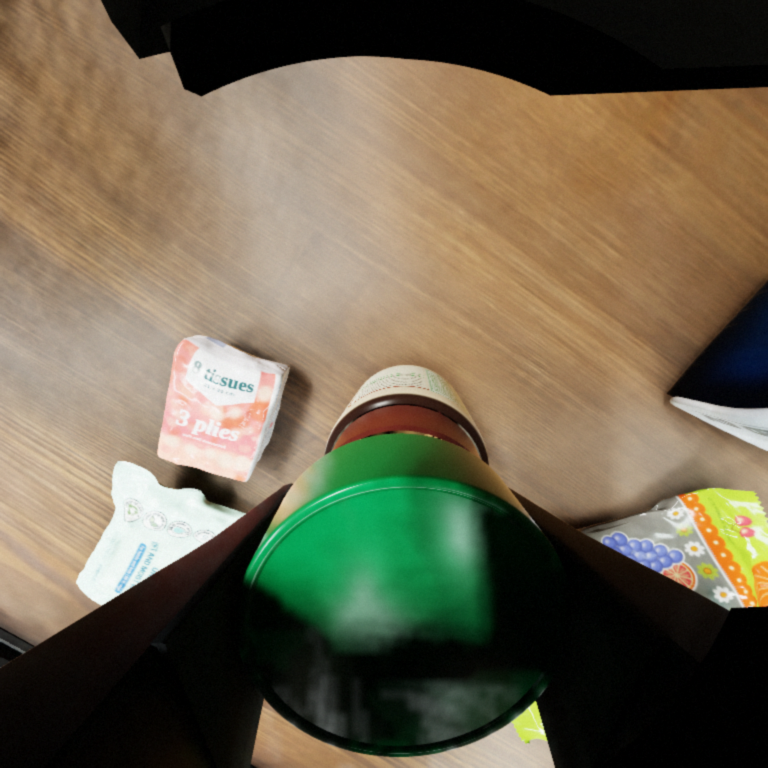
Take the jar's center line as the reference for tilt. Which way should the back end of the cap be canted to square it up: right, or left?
It should be canted left.
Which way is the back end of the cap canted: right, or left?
It's canted right.
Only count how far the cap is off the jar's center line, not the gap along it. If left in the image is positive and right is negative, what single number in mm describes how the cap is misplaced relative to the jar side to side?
+0.6 mm
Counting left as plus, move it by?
-0.6 mm
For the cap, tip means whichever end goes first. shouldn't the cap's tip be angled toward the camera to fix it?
yes
